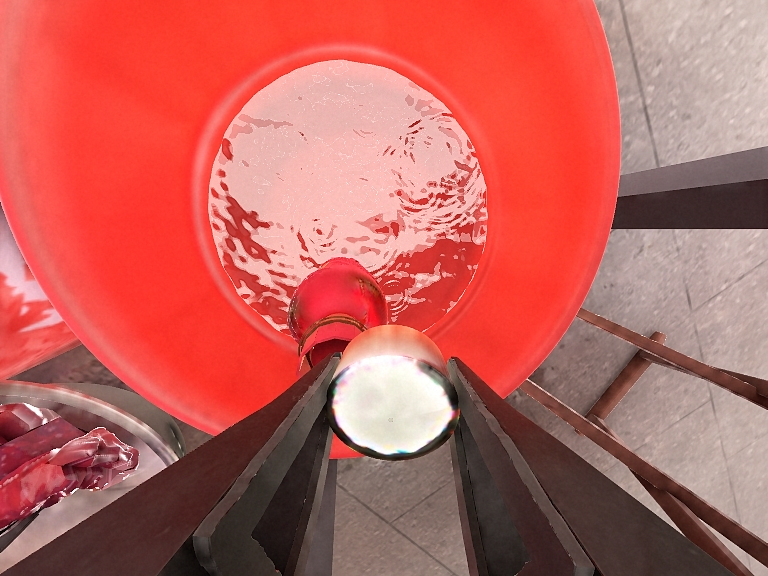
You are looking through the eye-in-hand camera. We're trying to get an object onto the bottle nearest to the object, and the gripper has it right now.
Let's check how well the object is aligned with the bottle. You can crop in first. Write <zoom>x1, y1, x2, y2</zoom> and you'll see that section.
<zoom>270, 210, 560, 500</zoom>
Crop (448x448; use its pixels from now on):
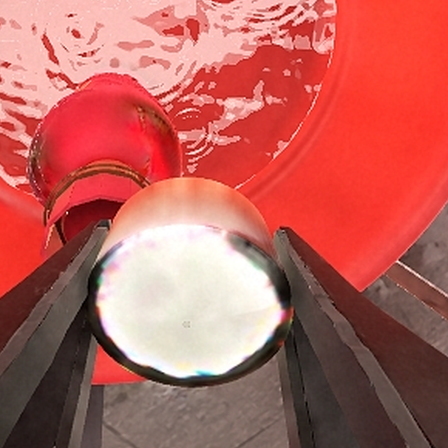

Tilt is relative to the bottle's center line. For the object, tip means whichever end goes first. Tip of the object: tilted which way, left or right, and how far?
12° to the right

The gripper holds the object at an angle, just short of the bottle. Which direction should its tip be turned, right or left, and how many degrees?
Left, 12 degrees

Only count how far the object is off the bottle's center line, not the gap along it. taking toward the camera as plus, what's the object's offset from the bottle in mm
+11.0 mm
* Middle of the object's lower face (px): (188, 248)
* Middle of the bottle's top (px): (102, 248)
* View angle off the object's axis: 38 degrees
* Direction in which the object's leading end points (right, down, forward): [0.06, -0.30, 0.95]
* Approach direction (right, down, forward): [-0.15, -0.25, 0.96]
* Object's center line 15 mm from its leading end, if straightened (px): (200, 286)
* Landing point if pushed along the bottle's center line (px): (177, 210)
